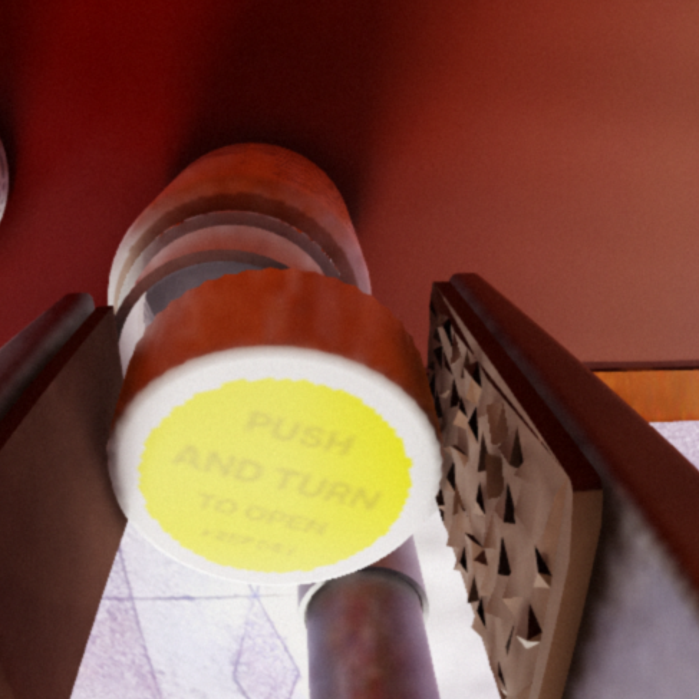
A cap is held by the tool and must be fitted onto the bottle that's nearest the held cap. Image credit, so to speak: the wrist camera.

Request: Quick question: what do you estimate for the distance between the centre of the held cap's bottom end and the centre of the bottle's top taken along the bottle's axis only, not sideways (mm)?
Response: 3.8
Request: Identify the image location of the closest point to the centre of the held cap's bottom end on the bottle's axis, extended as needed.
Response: (222, 380)
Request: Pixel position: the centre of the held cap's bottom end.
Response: (276, 402)
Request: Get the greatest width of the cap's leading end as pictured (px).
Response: 301
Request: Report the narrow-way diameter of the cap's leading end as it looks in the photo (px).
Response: 237
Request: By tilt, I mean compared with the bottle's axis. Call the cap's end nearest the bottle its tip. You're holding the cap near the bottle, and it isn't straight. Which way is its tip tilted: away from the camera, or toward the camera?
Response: toward
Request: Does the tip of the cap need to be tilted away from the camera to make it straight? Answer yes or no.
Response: yes
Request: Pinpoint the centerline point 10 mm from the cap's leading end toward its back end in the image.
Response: (275, 457)
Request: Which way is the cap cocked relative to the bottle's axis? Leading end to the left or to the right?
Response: left
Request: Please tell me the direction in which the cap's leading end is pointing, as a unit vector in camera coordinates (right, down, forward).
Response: [-0.06, -0.64, 0.76]
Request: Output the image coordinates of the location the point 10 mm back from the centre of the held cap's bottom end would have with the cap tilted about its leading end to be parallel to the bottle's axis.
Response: (274, 442)
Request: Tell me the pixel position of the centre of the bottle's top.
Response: (225, 367)
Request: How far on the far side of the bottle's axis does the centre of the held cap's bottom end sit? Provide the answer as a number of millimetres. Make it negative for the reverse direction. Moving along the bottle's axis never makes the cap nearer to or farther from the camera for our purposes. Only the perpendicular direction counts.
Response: +2.1
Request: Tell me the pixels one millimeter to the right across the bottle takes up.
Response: 7.8
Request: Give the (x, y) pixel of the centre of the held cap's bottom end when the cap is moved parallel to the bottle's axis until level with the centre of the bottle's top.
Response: (276, 388)
